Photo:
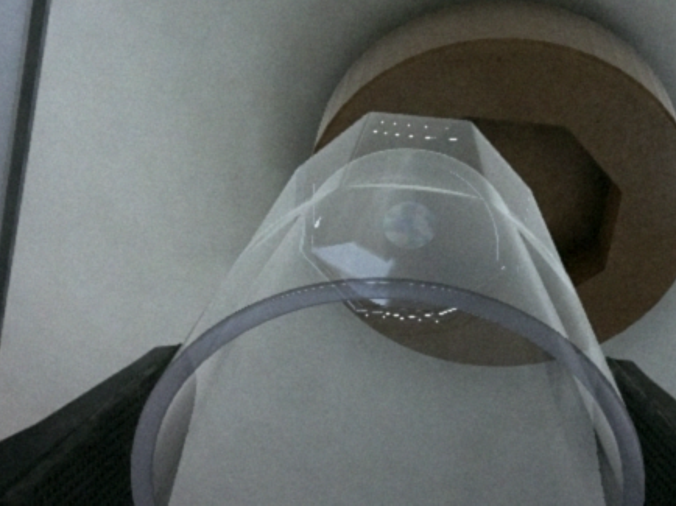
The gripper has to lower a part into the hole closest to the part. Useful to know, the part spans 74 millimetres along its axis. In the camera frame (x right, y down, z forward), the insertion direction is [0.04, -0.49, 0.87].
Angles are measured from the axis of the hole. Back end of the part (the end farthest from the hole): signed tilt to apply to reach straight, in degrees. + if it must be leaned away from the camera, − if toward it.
7°

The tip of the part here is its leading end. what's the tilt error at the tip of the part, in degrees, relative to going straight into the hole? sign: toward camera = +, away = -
-7°

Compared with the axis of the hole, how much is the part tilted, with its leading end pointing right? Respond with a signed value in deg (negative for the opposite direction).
-1

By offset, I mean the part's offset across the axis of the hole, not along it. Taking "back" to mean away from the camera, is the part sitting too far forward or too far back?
too far forward

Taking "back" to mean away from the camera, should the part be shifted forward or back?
back

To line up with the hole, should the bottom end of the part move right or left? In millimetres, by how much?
right, 18.6 mm

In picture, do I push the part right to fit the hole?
Yes
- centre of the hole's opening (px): (499, 221)
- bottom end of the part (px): (410, 222)
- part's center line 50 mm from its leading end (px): (396, 381)
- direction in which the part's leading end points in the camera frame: [0.02, -0.39, 0.92]
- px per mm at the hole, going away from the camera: 3.8

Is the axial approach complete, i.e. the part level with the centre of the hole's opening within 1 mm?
no
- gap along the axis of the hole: 11.9 mm
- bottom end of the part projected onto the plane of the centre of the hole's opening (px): (413, 189)
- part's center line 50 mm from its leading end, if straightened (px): (391, 410)
